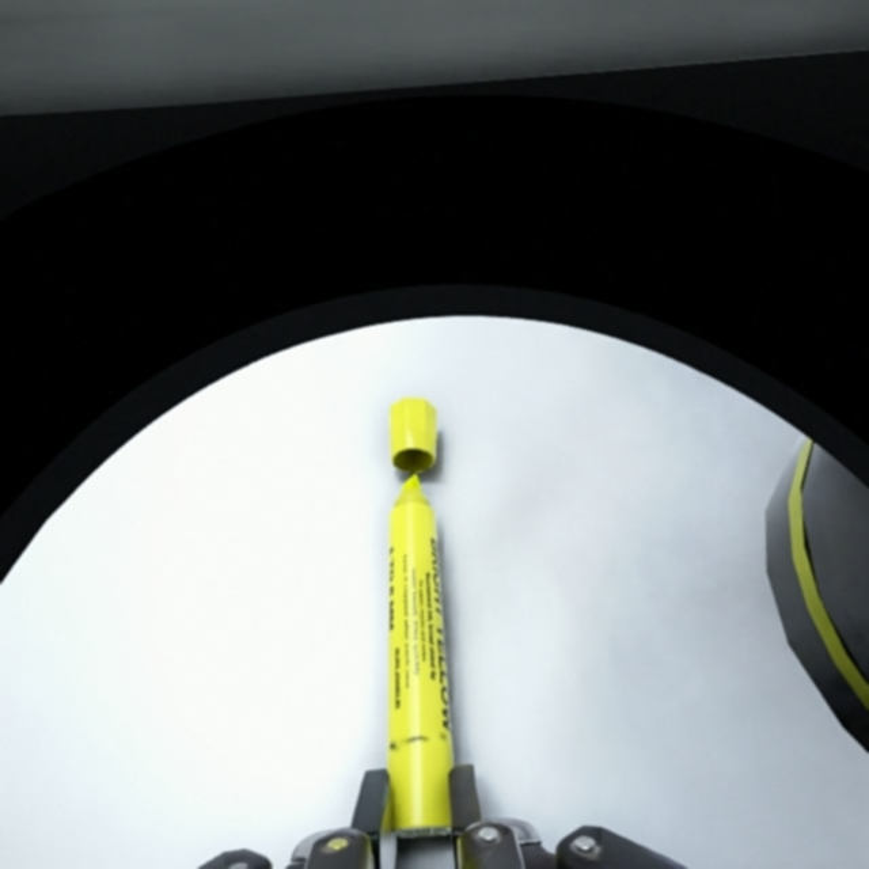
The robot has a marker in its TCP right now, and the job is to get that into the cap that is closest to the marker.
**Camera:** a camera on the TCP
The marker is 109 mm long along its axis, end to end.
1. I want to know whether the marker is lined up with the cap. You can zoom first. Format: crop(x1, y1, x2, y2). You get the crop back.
crop(340, 420, 480, 560)
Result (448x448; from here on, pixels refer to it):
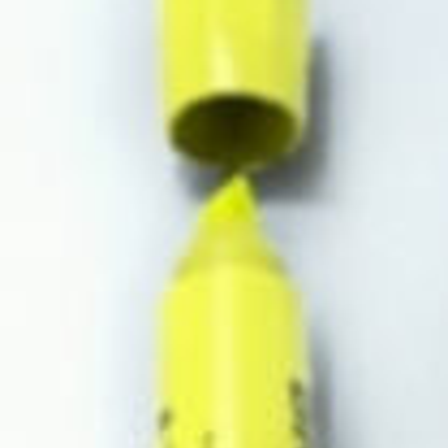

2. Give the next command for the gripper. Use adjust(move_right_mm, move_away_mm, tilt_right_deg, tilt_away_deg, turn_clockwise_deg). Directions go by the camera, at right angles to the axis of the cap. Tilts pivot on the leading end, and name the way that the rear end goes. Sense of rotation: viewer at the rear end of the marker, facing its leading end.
adjust(0.5, -0.3, -1, 1, 0)

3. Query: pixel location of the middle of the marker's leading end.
(229, 182)

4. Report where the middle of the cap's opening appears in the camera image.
(233, 132)

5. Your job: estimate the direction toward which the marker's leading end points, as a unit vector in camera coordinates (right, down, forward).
[-0.05, -0.78, 0.62]

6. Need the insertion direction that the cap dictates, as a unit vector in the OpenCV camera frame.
[-0.03, -0.79, 0.61]

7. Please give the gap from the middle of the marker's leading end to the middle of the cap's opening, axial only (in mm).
7

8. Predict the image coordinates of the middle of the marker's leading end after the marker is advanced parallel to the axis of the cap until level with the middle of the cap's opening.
(229, 133)

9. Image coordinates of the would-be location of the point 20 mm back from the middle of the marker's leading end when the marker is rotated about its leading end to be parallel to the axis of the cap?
(231, 338)

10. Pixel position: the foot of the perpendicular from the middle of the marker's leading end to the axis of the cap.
(234, 181)
